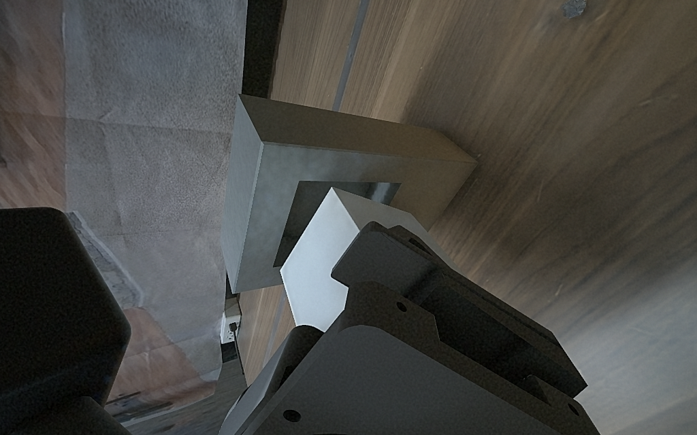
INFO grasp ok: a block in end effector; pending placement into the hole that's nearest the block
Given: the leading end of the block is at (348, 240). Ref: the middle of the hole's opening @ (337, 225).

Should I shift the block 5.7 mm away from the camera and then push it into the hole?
No. That move goes the wrong way. Swing the block's rear end 7.3° away from the camera, pivoting on its leading end. Turn it 14.3° counterclockwise, as seen from its rear end. Shift the block 5.7 mm toward the camera. Then slide it straight in.
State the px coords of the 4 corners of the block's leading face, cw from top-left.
(331, 186), (410, 213), (359, 278), (279, 270)
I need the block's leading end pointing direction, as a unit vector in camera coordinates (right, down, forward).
[-0.38, -0.62, 0.69]
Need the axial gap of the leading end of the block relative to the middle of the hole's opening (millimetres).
10.6 mm
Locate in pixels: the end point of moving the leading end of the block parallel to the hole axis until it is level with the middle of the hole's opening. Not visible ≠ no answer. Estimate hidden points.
(340, 228)
